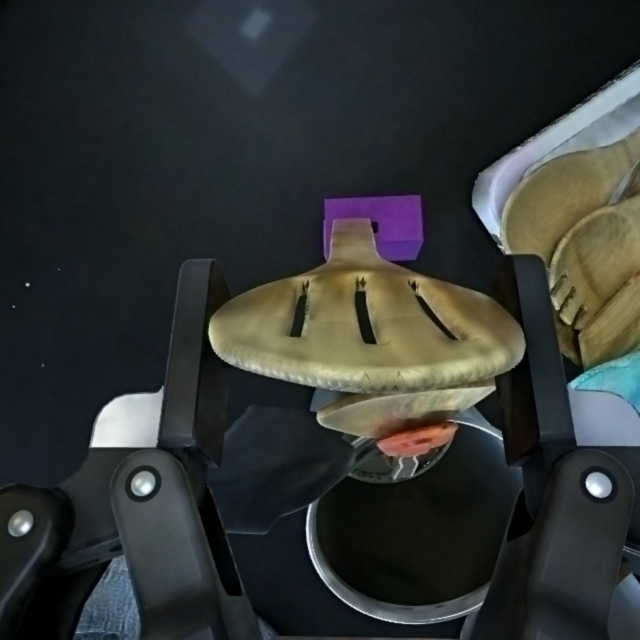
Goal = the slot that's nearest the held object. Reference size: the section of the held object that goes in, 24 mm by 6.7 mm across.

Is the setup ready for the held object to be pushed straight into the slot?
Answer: Not yet. Tilt the held object's rear end 24° farther from the camera, pivoting on its leading end. Move the held object 6 mm right and 2 mm closer to the camera. Then guide it straight in.
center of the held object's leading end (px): (351, 222)
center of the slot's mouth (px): (359, 228)
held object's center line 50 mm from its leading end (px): (352, 228)
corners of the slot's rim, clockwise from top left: (340, 223), (378, 221), (379, 233), (340, 234)
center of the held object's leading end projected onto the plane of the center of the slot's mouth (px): (351, 224)
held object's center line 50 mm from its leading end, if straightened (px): (351, 192)
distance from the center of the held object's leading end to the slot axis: 6 mm
